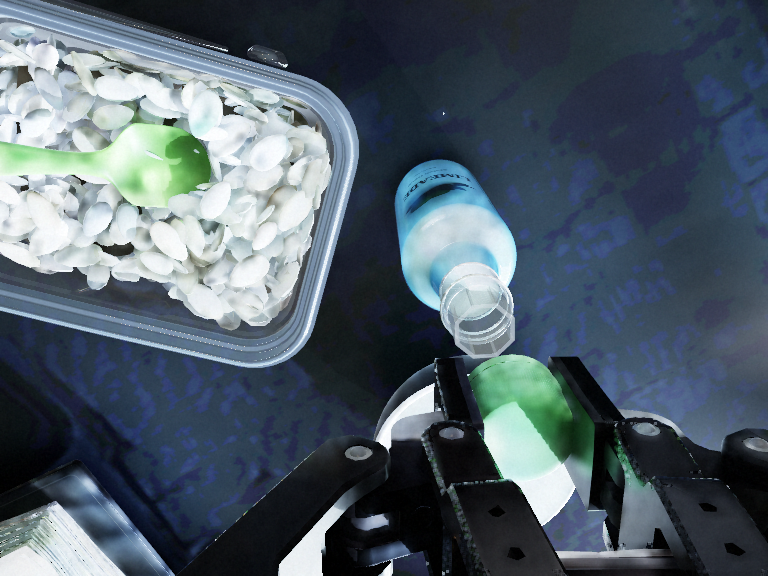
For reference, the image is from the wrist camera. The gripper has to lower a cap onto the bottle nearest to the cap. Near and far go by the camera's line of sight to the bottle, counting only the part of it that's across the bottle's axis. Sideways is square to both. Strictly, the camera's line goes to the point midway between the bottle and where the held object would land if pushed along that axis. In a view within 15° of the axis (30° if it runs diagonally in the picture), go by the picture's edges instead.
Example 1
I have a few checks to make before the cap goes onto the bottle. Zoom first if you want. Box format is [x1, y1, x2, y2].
[390, 190, 620, 420]
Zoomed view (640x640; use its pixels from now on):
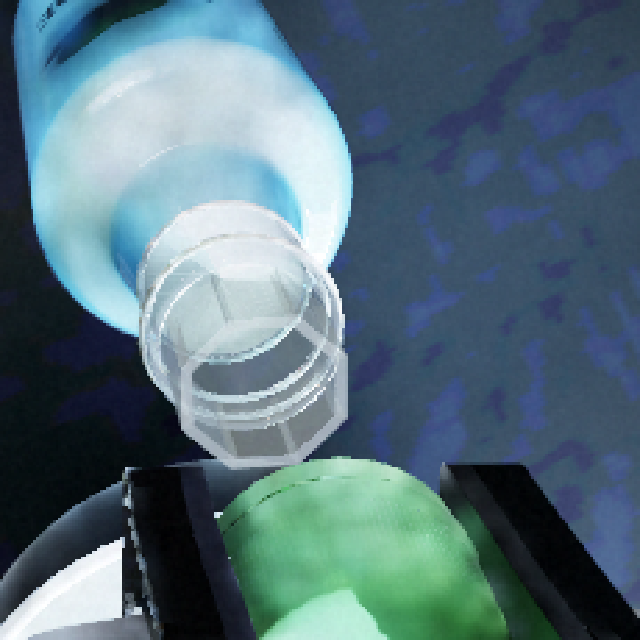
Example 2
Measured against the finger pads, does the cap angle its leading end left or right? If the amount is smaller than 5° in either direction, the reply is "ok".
ok
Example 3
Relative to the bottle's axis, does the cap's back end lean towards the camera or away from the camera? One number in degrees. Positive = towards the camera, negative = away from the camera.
-1
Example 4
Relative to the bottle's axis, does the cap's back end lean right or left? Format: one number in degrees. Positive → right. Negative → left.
-1
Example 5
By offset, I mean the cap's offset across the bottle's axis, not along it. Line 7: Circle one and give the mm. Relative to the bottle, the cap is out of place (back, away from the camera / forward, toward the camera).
Forward, toward the camera, 4 mm
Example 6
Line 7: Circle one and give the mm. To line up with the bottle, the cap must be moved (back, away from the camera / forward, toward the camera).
Back, away from the camera, 4 mm
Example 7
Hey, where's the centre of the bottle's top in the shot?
x=264, y=393
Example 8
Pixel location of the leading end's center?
x=329, y=574
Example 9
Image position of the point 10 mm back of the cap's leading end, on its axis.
x=351, y=638
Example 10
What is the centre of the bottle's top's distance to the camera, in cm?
21.0 cm
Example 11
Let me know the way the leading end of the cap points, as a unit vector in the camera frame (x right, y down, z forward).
[-0.01, -0.40, 0.91]
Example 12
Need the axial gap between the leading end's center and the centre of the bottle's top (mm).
44 mm
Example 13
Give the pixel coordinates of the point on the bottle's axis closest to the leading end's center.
x=340, y=605
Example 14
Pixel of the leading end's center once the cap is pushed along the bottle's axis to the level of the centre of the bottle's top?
x=254, y=367
